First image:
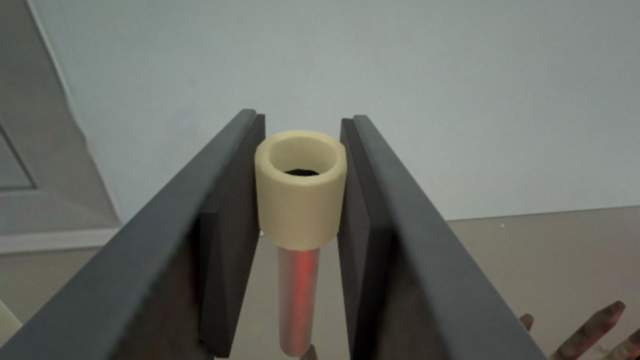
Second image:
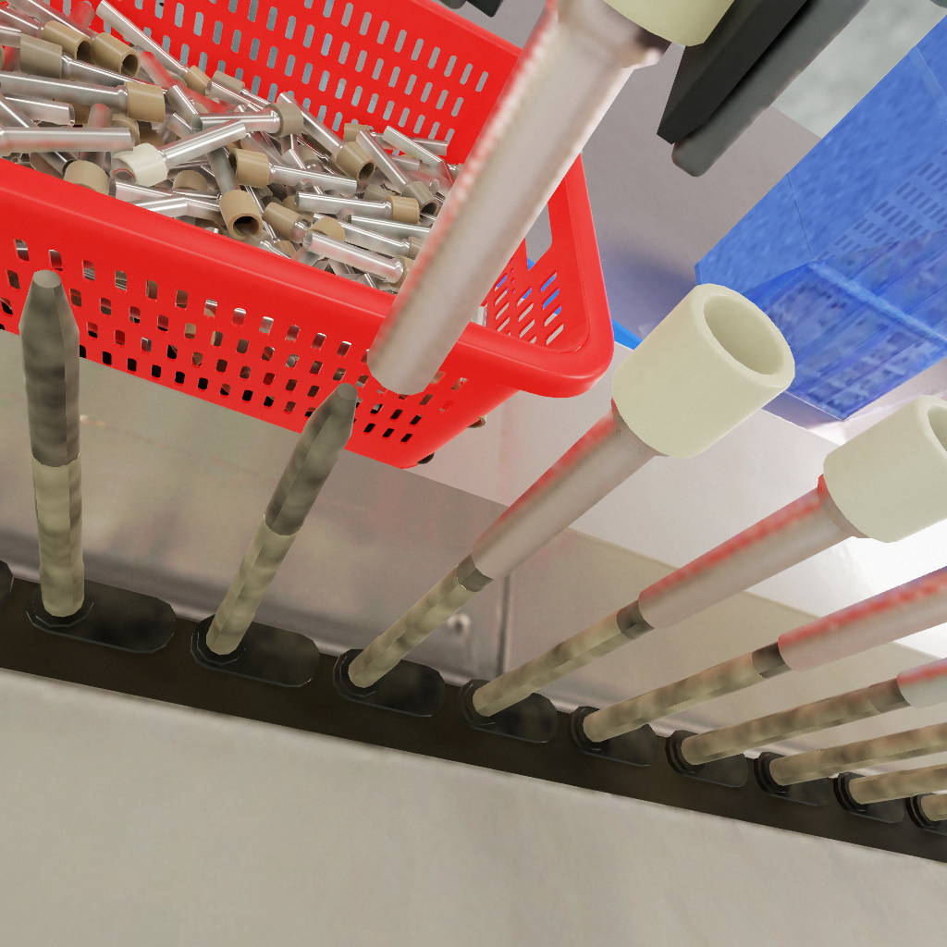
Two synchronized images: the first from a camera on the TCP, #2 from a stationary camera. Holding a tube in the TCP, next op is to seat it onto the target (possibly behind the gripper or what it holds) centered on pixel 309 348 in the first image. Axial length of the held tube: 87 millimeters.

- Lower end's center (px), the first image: (295, 340)
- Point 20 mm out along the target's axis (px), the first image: (312, 322)
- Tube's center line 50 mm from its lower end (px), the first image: (298, 257)
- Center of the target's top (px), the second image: (347, 391)
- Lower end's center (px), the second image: (399, 367)
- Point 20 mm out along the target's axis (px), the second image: (384, 318)
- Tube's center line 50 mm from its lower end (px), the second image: (546, 113)
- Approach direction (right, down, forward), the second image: [-0.44, 0.50, 0.75]
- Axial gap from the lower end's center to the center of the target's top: 1.0 cm
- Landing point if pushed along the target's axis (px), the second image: (380, 399)
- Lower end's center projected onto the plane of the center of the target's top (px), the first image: (294, 353)
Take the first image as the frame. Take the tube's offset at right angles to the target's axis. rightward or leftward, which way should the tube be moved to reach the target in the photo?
rightward
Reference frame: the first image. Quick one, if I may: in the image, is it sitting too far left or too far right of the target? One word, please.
left
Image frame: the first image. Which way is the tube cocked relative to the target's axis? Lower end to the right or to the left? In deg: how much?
0 deg
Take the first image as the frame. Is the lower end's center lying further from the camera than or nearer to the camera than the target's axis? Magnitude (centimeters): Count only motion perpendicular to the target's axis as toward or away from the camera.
Nearer, 0.2 cm
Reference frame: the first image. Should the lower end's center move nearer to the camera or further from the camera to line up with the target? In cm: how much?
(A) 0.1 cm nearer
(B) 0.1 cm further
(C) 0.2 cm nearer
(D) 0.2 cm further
D
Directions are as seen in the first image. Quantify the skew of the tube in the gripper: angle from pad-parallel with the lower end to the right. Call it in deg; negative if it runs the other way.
0
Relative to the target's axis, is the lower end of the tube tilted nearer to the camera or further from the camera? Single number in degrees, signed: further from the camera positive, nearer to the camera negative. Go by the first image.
1
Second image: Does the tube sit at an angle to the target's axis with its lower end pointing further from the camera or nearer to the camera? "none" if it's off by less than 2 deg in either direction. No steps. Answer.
none
